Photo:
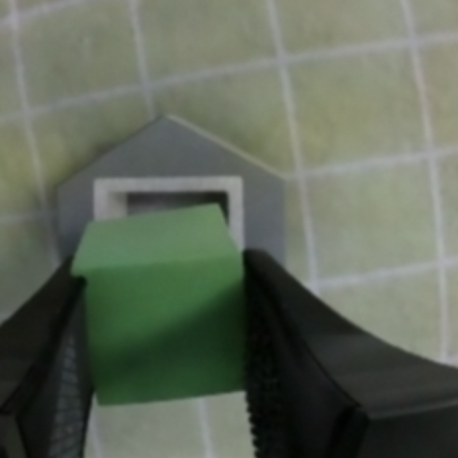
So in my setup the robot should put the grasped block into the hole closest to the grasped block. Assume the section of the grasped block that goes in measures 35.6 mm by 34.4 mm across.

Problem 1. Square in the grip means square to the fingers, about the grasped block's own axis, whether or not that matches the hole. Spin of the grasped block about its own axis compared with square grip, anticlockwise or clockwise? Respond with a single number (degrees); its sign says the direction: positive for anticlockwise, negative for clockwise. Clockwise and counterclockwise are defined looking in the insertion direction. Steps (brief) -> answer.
Across its leading end, its midline runs from (96, 279) to (225, 262)
Square in the fingers, that would run from (95, 272) to (225, 269)
So it's rolled about 7° anticlockwise
=> 7
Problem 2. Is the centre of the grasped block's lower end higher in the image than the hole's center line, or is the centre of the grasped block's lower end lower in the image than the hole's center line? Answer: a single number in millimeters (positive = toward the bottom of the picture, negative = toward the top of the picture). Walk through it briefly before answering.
Leading end at (160, 271), hole at (167, 251)
Gap along the axis ≈ 16.3 mm
Pushed straight in, it lands at (172, 257)
Its miss has a component of 6.0 px toward the bottom of the picture
Scale that way ≈ 3.25 px/mm
Offset = 6.0 / 3.25 = 1.8 mm
=> 1.8
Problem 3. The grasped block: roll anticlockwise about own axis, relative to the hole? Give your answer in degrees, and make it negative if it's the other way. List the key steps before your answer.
Across its leading end, its midline runs from (96, 279) to (225, 262)
Matched to the hole, that would run from (95, 275) to (225, 267)
So it's rolled about 5° anticlockwise
=> 5
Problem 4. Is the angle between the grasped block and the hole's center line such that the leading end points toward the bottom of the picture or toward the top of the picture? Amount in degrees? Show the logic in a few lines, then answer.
Leading end at (160, 271)
30 mm back along its center line: (164, 325)
If it were straight, that would be at (131, 307)
The difference has a component of 16.9 px toward the bottom of the picture
At about 4.32 px/mm, that's 16.9 / 4.32 = 3.9 mm
Its tail end leans asin(3.9 / 30) = 7° that way, so its leading end points toward the top of the picture
=> Up, 7°
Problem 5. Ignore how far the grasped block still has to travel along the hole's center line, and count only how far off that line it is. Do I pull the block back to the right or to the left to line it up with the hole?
left
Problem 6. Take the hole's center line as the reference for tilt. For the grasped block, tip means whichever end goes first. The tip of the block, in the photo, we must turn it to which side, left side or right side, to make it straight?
right
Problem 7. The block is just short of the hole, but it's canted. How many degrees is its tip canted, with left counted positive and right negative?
+14°
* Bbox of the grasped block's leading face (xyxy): [85, 201, 230, 333]
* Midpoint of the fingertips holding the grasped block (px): (161, 285)
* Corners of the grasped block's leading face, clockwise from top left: (85, 220), (219, 201), (230, 317), (107, 333)
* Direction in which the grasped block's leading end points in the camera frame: [-0.02, -0.23, 0.97]
